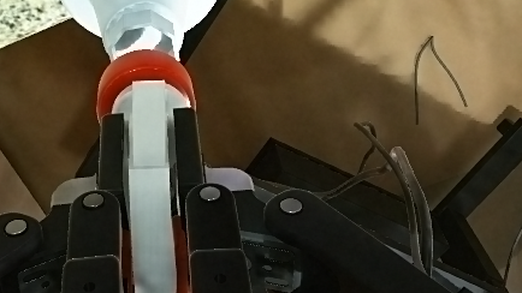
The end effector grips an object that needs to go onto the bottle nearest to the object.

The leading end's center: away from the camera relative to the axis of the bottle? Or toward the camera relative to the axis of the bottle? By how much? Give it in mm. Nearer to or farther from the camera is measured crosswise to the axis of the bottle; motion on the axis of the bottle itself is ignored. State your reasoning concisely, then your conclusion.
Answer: Leading end at (145, 93), bottle at (143, 54)
Gap along the axis ≈ 23.7 mm
Pushed straight on, it lands at (143, 59)
Its miss has a component of 5.2 px away from the camera
Scale that way ≈ 2.31 px/mm
Offset = 5.2 / 2.31 = 2.3 mm
Answer: Away, 2.3 mm
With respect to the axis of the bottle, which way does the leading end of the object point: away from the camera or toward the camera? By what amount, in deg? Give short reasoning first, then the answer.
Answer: Leading end at (145, 93)
50 mm back along its center line: (149, 165)
If it were straight, that would be at (150, 185)
The difference has a component of 19.1 px toward the camera
At about 2.78 px/mm, that's 19.1 / 2.78 = 6.9 mm
Its tail end leans asin(6.9 / 50) = 8° that way, so its leading end points away from the camera
Answer: Away, 8 deg
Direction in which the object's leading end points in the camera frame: [-0.03, -0.35, 0.94]
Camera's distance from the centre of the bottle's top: 27.0 cm
